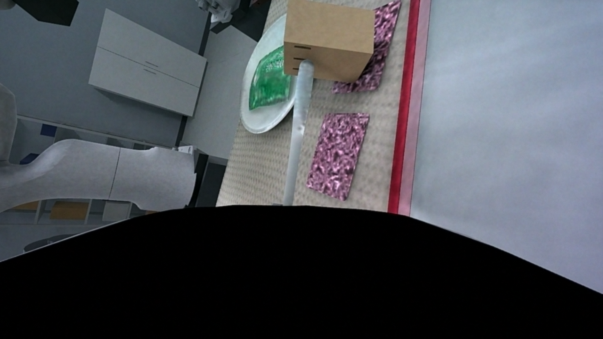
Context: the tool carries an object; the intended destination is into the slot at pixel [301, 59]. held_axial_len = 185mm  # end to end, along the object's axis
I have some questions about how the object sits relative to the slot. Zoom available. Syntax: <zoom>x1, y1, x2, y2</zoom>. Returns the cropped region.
<zoom>240, 20, 340, 120</zoom>
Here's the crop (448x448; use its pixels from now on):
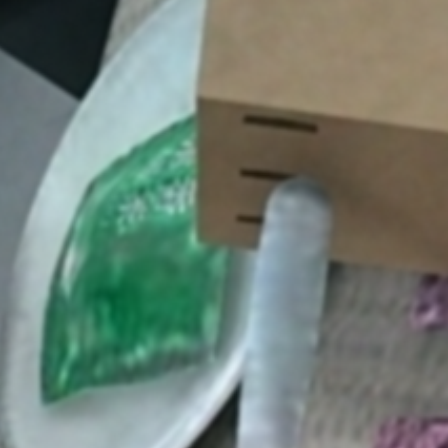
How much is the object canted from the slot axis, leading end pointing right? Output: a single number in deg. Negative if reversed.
2
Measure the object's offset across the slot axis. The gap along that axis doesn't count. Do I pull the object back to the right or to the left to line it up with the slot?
left
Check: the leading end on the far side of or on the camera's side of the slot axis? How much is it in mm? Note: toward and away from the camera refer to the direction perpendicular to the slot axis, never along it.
8 mm to the camera's side
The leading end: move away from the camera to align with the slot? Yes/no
Yes
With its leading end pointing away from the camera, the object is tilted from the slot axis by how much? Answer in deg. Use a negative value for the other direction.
10
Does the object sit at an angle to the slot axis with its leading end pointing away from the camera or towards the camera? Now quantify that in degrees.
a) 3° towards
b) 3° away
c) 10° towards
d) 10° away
d
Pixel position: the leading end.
(304,179)
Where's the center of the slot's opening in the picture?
(274,176)
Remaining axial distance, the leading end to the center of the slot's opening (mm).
6 mm
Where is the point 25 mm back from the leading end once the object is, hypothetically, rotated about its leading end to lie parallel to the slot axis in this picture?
(292,299)
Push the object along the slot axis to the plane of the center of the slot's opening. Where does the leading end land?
(306,152)
